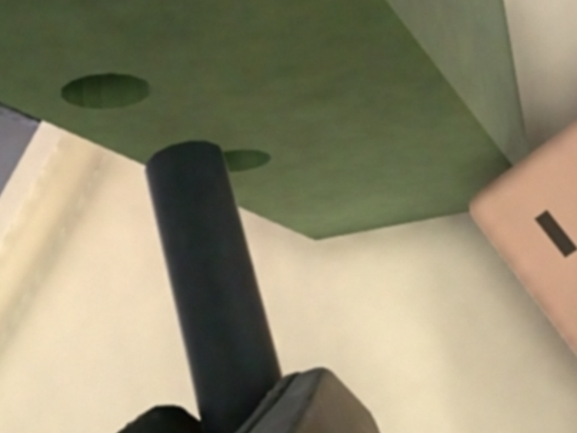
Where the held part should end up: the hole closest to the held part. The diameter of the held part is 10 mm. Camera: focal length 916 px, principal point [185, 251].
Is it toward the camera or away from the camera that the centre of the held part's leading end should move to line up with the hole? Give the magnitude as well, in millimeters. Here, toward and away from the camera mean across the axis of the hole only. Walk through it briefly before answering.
Leading end at [184, 162], hole at [106, 92]
Gap along the axis ≈ 10.5 mm
Pushed straight in, it lands at [177, 82]
Its miss has a component of 5.3 px toward the camera
Scale that way ≈ 3.11 px/mm
Offset = 5.3 / 3.11 = 1.7 mm
Answer: 1.7 mm away
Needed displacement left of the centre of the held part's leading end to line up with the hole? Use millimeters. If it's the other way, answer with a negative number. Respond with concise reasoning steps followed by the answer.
Leading end at [184, 162], hole at [106, 92]
Gap along the axis ≈ 10.5 mm
Pushed straight in, it lands at [177, 82]
Its miss has a component of 71.6 px right
Scale that way ≈ 7.96 px/mm
Offset = 71.6 / 7.96 = 9.0 mm
Answer: 9.0
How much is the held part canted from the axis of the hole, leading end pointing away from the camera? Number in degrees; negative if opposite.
12
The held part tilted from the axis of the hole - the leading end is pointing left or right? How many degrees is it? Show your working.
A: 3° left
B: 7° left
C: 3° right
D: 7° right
Leading end at [184, 162]
30 mm back along its center line: [241, 396]
If it were straight, that would be at [204, 410]
The difference has a component of 34.9 px right
At about 8.87 px/mm, that's 34.9 / 8.87 = 3.9 mm
Its back end leans asin(3.9 / 30) = 7° that way, so its leading end points left
Answer: B
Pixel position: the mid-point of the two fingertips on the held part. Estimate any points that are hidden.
[207, 382]
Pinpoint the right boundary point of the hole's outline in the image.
[152, 88]
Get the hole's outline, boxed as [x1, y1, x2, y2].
[60, 73, 151, 108]
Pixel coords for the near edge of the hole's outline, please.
[103, 73]
